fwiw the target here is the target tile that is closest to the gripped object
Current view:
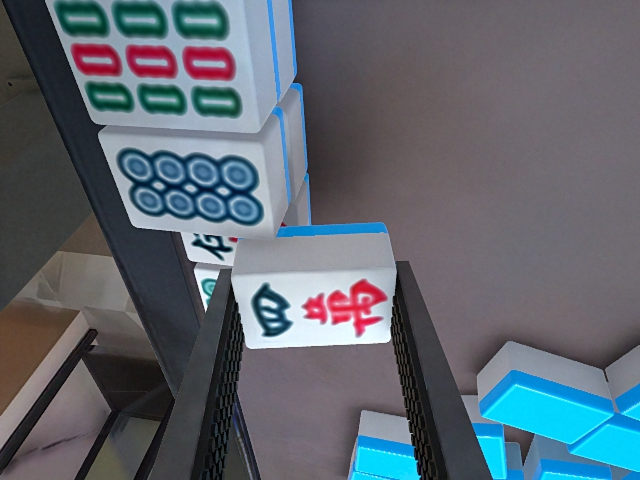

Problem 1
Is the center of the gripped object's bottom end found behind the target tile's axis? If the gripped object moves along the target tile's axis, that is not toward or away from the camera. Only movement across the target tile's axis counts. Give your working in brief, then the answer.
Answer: Leading end at (314, 261), target tile at (237, 236)
Gap along the axis ≈ 11.5 mm
Pushed straight on, it lands at (320, 241)
Its miss has a component of 26.3 px toward the viewer
Scale that way ≈ 1.82 px/mm
Offset = 26.3 / 1.82 = 14.5 mm
Answer: No

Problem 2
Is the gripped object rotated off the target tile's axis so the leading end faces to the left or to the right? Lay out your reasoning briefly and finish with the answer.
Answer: Leading end at (314, 261)
20 mm back along its center line: (315, 300)
If it were straight, that would be at (303, 301)
The difference has a component of 11.4 px to the right
At about 2.93 px/mm, that's 11.4 / 2.93 = 3.9 mm
Its rear end leans asin(3.9 / 20) = 11° that way, so its leading end points to the left
Answer: Left

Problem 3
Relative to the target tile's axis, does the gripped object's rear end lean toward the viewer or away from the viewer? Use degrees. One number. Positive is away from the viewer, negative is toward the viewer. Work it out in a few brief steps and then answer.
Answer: Leading end at (314, 261)
20 mm back along its center line: (315, 300)
If it were straight, that would be at (303, 301)
The difference has a component of 3.8 px toward the viewer
At about 1.95 px/mm, that's 3.8 / 1.95 = 1.9 mm
Its rear end leans asin(1.9 / 20) = 5° that way, so its leading end points away from the viewer
Answer: -5

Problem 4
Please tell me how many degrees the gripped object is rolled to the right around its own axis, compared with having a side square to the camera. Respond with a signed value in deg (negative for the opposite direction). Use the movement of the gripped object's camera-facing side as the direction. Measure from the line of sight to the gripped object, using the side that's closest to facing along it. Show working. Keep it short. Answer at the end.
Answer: Across its leading end, its midline runs from (247, 264) to (382, 258)
Square to the camera, that would run from (247, 262) to (382, 259)
So it's rolled about 2° to the left
Answer: -2
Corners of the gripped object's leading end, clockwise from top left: (240, 226), (384, 219), (380, 291), (253, 297)
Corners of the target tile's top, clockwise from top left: (167, 192), (296, 204), (302, 275), (187, 262)
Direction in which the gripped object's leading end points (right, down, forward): [-0.02, -0.63, 0.77]
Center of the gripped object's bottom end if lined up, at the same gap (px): (227, 255)
